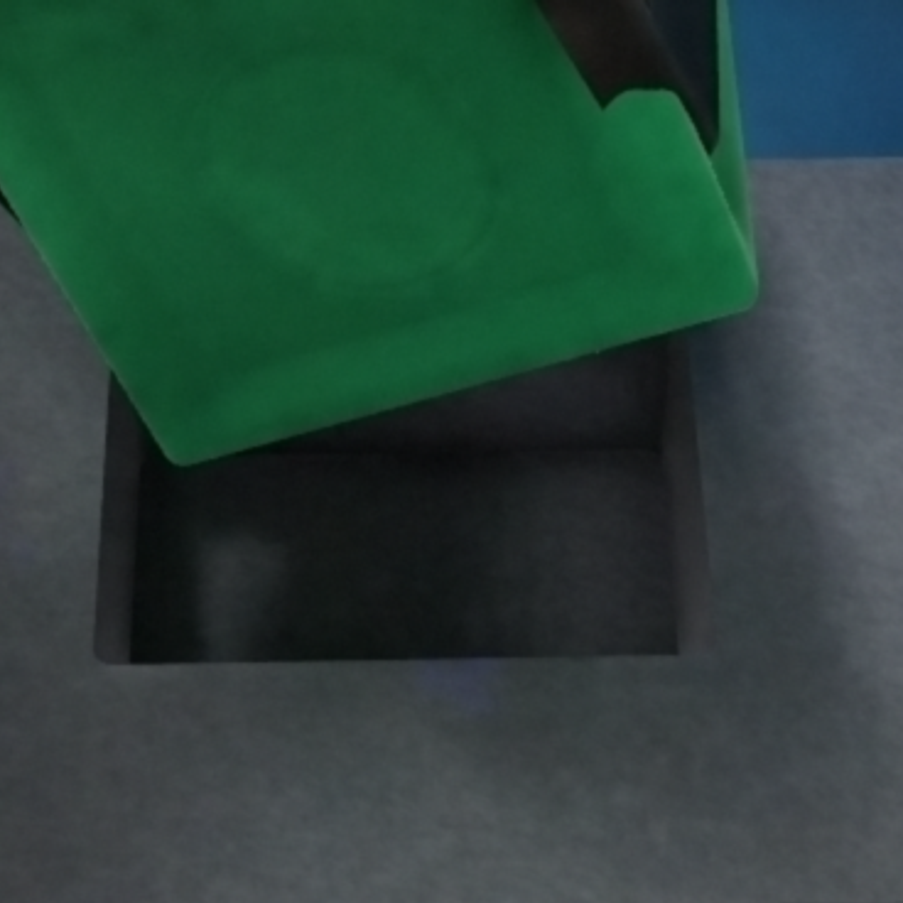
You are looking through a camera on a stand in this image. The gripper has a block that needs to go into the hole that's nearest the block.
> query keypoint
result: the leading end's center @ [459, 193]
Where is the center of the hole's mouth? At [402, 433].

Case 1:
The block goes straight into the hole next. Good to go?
Not yet. Swing the block's top 20.9° right and 2.1° toward the camera, pivoting on its leading end. Shift the block 5.3 mm left and 11.9 mm toward the camera. Then slide it straight in.
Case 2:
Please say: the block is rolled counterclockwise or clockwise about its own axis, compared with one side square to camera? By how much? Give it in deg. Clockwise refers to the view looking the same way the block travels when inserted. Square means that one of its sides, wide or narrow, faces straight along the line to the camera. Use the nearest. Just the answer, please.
Clockwise, 16.3°
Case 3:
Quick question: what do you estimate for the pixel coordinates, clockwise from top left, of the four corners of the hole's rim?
[118, 235], [676, 229], [718, 654], [91, 665]
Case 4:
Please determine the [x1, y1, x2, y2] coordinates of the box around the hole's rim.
[91, 229, 718, 665]
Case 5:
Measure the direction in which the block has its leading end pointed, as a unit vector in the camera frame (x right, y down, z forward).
[0.33, 0.64, 0.69]
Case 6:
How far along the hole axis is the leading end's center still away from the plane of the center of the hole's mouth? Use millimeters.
19.5 mm
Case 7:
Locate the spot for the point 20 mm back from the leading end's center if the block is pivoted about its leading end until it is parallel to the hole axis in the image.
[459, 23]
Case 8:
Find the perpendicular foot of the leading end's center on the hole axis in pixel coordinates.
[400, 283]
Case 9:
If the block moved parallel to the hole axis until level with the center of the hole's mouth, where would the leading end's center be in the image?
[458, 343]
